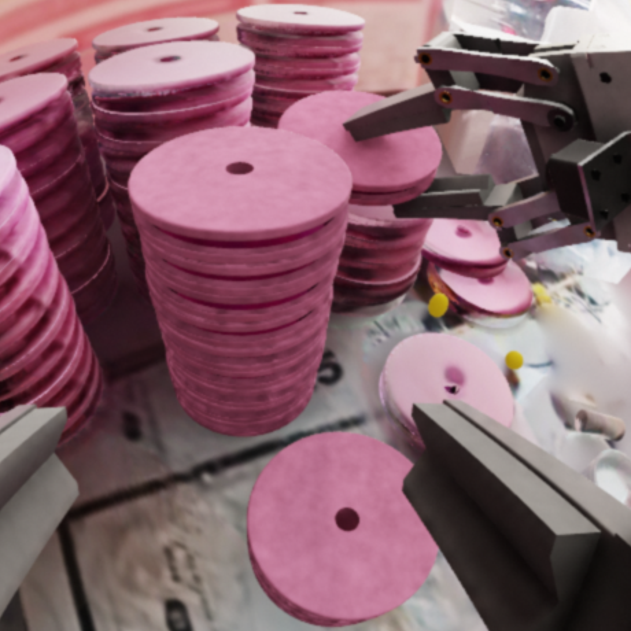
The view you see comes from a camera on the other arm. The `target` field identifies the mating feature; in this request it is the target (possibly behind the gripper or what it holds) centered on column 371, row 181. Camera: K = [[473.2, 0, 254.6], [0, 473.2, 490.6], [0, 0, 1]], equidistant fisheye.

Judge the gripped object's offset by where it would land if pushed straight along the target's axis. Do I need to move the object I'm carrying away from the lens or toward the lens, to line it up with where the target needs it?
I need to move it away from the lens.
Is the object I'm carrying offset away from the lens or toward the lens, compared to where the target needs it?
It's offset toward the lens.
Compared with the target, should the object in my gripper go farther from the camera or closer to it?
It should go farther from the camera.
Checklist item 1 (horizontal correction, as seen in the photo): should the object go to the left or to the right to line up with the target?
Right
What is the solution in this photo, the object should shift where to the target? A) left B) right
B
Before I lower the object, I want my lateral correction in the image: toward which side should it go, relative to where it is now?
The right.
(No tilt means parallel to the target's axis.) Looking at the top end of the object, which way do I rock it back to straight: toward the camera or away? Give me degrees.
Away from the camera, 14°
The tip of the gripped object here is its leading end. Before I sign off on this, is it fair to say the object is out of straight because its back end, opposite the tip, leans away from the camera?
No
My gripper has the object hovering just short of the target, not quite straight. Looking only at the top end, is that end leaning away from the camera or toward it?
Toward the camera.
